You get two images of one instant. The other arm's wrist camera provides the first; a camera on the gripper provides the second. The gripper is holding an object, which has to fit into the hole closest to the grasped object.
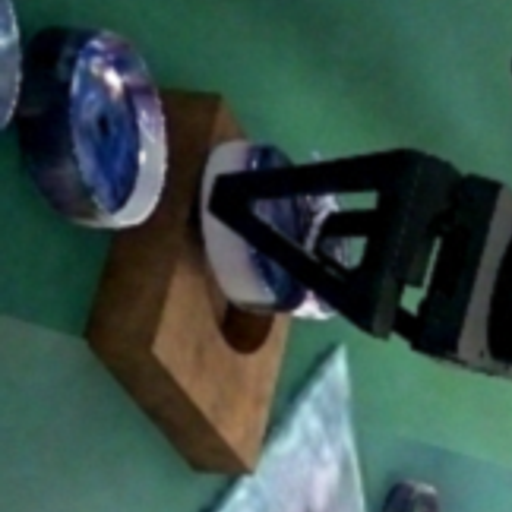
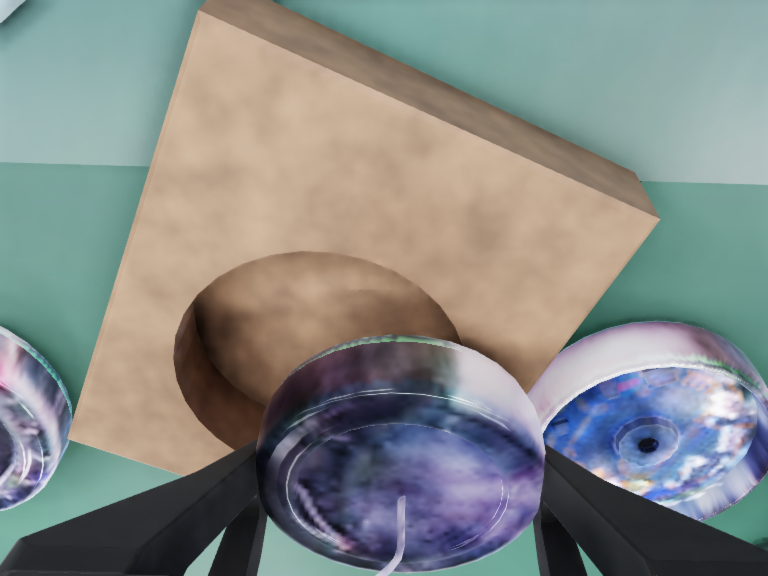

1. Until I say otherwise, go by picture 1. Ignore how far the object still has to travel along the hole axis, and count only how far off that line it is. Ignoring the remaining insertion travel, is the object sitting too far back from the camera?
No.
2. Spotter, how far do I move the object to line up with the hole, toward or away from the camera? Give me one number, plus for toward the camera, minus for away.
-16 mm
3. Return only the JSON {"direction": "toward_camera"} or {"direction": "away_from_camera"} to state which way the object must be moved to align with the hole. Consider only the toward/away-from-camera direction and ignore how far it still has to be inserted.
{"direction": "away_from_camera"}
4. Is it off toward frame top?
Yes
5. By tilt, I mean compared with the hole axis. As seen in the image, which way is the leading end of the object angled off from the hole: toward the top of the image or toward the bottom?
bottom
